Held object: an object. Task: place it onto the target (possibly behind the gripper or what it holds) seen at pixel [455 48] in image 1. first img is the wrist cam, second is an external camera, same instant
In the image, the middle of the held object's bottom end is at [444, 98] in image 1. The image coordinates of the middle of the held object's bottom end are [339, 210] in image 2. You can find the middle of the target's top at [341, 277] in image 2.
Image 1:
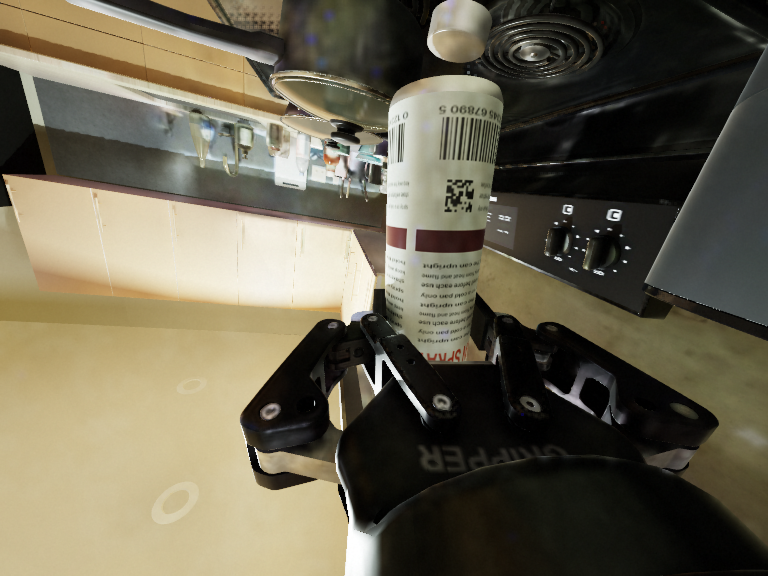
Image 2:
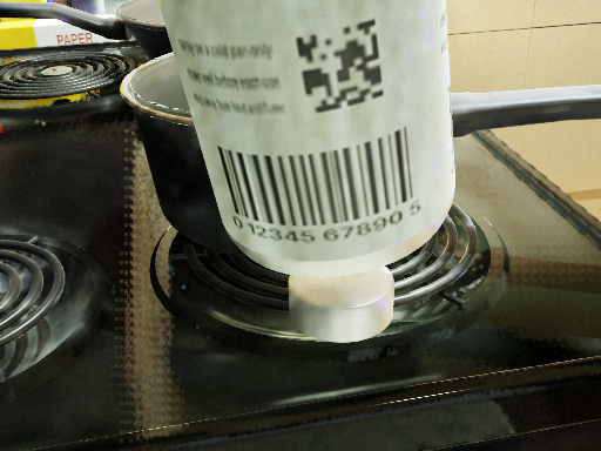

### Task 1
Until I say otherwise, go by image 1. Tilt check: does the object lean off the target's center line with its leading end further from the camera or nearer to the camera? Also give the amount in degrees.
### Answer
further, 0.6 deg
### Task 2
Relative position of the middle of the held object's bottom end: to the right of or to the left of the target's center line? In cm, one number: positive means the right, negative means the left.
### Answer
0.1
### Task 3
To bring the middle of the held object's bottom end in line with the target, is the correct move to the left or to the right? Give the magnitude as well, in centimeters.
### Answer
left, 0.1 cm
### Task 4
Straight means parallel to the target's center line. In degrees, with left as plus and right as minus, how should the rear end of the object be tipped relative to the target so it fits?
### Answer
+9.9°
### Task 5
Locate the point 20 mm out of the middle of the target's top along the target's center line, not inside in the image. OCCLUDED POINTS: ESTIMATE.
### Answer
[443, 100]
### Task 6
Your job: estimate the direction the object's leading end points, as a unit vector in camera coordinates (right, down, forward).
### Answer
[0.02, -0.94, -0.33]
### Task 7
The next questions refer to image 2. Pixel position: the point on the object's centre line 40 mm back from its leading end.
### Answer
[310, 43]
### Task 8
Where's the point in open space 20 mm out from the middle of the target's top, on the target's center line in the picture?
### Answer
[340, 205]
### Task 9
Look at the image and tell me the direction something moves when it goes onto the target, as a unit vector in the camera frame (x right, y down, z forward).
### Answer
[0.03, 0.87, 0.48]
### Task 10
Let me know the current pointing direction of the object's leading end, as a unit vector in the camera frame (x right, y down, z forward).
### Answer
[0.17, 0.81, 0.56]
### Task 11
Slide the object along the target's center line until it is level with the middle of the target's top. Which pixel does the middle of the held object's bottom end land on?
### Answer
[339, 278]
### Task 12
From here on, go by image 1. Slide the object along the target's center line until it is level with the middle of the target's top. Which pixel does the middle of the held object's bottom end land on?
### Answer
[456, 48]
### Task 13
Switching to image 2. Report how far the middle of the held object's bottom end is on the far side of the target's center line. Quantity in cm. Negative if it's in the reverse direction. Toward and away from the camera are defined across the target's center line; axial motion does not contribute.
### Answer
0.0
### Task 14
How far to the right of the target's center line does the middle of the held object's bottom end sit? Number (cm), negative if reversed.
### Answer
0.0
